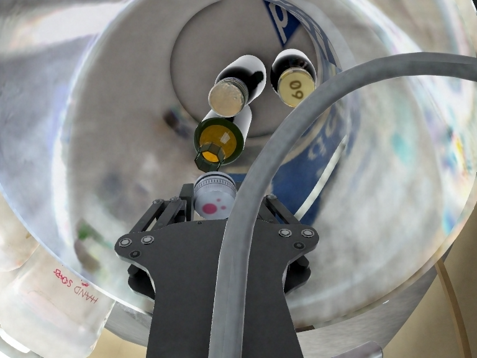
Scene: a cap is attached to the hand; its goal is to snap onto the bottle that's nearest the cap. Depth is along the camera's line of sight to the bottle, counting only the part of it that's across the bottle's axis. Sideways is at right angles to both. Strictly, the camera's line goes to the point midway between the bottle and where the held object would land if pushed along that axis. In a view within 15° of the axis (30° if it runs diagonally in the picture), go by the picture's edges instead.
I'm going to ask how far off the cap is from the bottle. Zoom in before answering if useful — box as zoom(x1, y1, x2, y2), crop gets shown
zoom(160, 120, 280, 240)
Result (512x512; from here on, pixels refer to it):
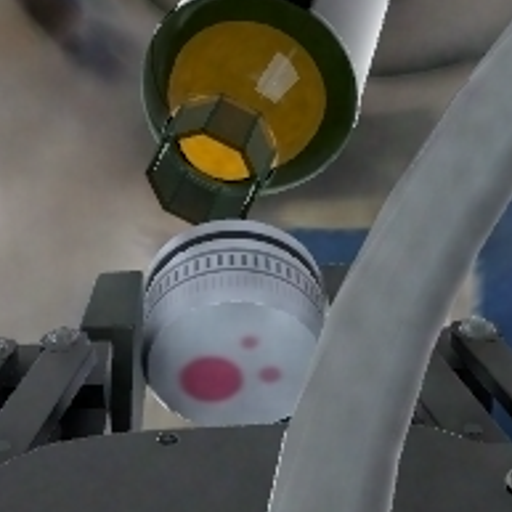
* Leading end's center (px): [233, 291]
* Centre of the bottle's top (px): [202, 181]
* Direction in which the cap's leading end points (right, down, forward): [-0.09, -0.60, 0.79]
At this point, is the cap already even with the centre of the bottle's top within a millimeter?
No
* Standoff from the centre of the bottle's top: 34.6 mm
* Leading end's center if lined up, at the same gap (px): [147, 288]
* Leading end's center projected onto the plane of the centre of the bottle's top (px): [277, 181]
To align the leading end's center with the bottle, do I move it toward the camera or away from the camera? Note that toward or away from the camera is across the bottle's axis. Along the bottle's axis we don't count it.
Away
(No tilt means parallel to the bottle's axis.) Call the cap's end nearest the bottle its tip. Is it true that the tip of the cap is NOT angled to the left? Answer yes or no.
no
